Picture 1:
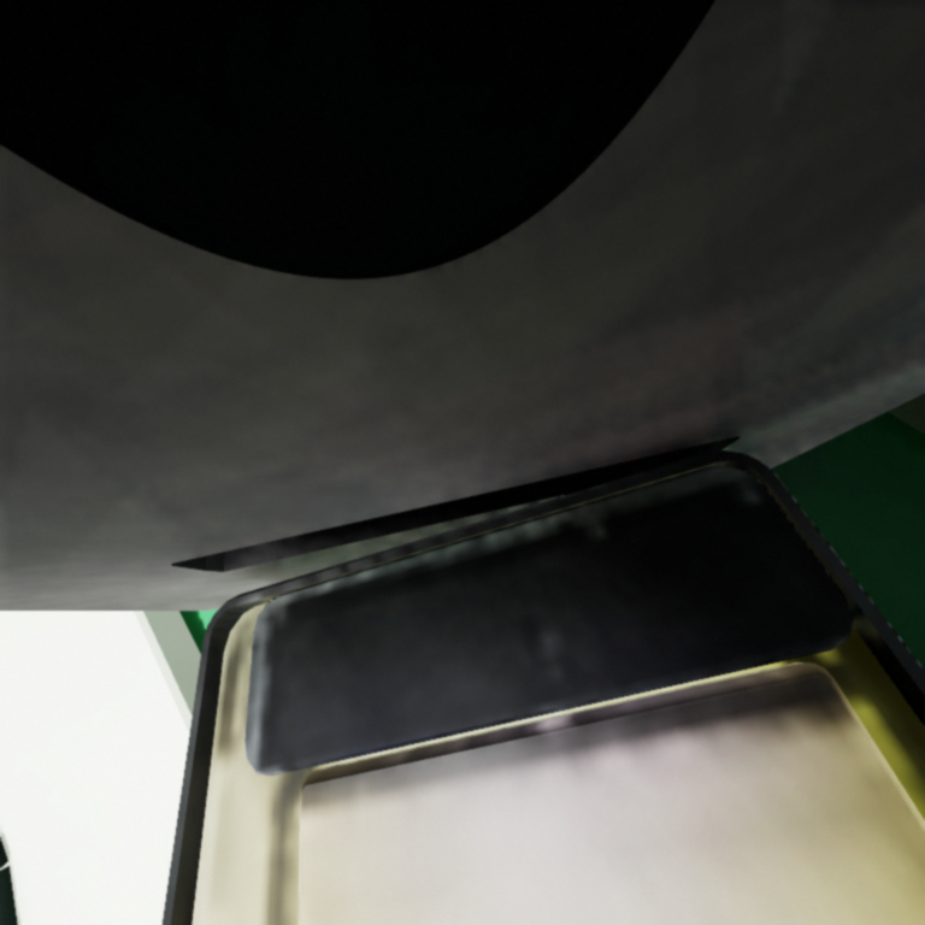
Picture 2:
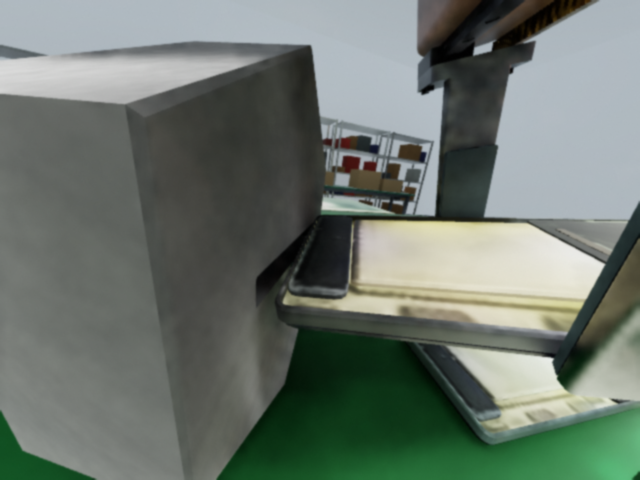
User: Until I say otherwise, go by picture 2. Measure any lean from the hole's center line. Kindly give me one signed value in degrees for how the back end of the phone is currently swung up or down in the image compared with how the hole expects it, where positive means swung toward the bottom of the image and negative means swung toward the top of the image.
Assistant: -7°

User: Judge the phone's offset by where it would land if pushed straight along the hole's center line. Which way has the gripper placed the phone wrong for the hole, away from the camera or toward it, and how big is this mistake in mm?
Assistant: Toward the camera, 2 mm.

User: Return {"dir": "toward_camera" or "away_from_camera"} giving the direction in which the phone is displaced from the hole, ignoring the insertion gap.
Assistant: {"dir": "toward_camera"}

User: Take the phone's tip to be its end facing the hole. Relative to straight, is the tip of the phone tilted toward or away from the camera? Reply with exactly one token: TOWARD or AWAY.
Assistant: AWAY
